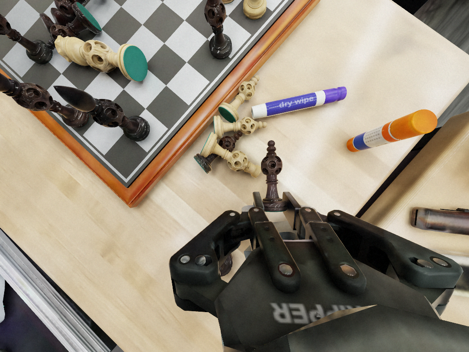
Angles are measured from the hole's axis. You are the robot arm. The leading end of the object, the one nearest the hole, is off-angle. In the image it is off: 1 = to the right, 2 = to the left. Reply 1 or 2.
2

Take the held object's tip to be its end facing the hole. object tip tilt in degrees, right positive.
-14.3
